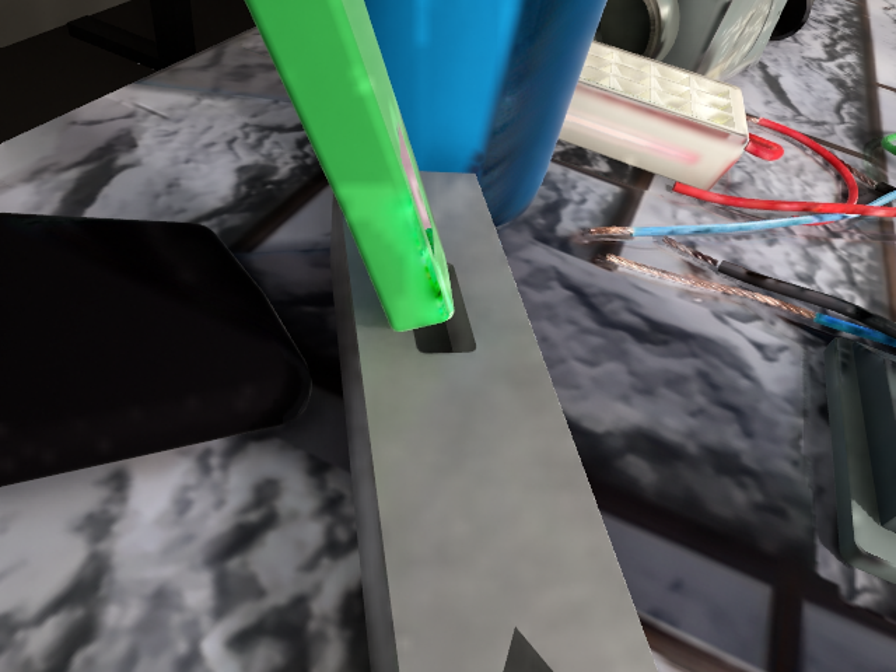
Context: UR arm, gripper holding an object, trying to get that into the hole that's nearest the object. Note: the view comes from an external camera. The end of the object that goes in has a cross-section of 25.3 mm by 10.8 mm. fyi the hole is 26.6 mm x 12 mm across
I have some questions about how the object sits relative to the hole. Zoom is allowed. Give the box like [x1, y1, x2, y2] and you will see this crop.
[160, 10, 700, 550]
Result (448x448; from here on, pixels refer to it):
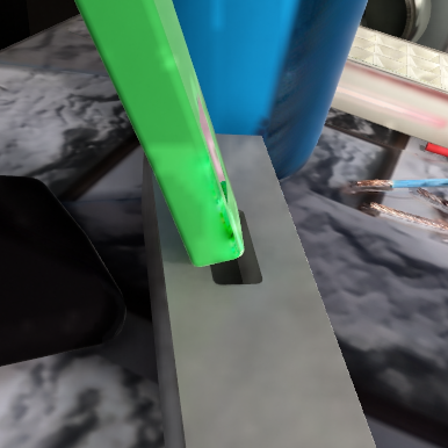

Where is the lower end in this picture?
[222, 246]

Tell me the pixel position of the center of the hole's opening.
[229, 244]

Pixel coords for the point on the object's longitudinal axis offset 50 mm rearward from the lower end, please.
[147, 50]

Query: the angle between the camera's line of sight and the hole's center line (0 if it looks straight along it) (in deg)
47 degrees

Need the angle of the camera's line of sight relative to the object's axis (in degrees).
46 degrees

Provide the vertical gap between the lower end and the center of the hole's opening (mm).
2.6 mm

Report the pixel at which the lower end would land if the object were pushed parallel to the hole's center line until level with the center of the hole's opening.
[220, 254]

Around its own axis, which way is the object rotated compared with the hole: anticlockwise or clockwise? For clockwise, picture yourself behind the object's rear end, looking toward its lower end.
clockwise

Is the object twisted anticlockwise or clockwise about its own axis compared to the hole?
clockwise

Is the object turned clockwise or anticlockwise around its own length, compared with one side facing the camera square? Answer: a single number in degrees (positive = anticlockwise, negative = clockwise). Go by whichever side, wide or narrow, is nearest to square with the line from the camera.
-11

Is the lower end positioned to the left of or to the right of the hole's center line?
left

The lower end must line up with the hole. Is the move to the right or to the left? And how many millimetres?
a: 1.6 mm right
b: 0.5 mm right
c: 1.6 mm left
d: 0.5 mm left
a

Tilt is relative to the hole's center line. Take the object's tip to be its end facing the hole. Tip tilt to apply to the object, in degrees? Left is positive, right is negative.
+23°

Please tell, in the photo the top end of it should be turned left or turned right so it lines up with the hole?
right

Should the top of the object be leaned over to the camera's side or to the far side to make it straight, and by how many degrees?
To the far side, 5 degrees.

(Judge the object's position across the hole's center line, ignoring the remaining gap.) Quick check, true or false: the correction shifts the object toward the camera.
False

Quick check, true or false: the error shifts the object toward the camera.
True
